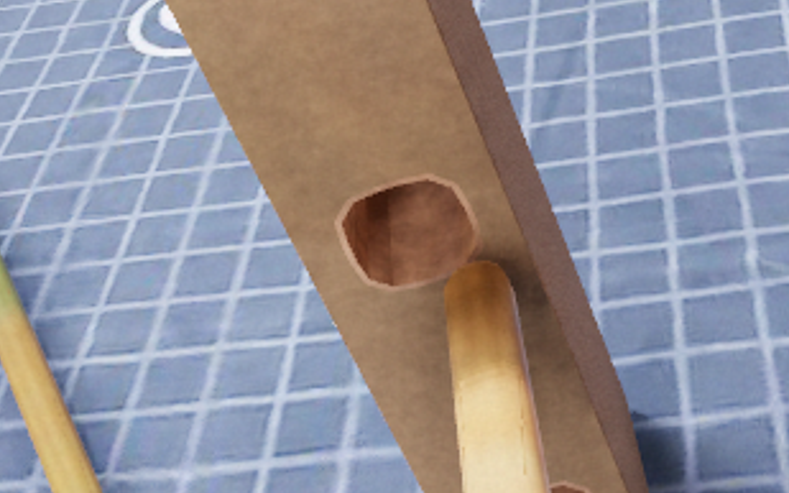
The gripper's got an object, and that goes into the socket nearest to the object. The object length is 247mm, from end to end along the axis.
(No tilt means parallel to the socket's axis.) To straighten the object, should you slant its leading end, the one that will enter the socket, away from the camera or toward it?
toward
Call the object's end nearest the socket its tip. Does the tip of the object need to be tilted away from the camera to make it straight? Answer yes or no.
no
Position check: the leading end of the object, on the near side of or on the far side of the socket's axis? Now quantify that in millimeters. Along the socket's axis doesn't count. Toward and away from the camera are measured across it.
5.8 mm to the far side
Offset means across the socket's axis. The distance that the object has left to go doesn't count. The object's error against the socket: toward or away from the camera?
Away
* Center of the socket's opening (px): (409, 234)
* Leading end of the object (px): (477, 281)
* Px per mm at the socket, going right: 9.7
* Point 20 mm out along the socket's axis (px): (420, 370)
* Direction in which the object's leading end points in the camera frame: [-0.06, -0.40, 0.91]
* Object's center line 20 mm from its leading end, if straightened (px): (496, 422)
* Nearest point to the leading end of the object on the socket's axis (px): (410, 245)
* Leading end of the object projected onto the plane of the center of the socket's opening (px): (476, 270)
